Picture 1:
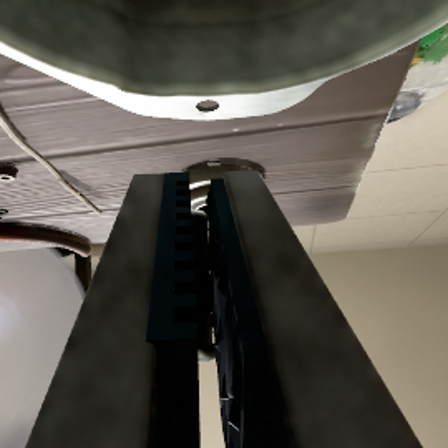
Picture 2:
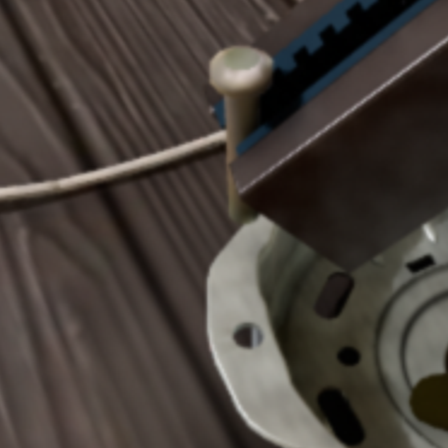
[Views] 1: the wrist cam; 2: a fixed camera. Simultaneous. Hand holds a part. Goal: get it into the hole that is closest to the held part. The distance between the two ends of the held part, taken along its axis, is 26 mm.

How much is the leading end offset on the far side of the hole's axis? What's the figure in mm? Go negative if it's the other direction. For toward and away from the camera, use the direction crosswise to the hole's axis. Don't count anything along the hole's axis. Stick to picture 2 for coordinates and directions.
2.8

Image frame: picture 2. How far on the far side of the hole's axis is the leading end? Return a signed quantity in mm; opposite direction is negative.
2.8

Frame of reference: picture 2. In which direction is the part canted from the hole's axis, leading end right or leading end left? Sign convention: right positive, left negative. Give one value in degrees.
3.2

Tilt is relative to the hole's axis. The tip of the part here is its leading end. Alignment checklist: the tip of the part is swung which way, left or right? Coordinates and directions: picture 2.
right
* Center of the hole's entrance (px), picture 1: (207, 106)
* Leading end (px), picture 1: (195, 212)
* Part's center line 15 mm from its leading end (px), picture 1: (198, 294)
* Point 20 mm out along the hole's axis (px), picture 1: (212, 199)
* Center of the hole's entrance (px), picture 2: (248, 335)
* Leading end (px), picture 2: (244, 216)
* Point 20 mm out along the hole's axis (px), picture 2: (254, 243)
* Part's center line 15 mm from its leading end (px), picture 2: (242, 131)
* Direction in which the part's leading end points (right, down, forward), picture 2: [0.02, 0.68, 0.73]
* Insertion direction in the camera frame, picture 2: [-0.03, 0.69, 0.72]
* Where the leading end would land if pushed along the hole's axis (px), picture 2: (238, 319)
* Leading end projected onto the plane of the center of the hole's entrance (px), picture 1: (192, 108)
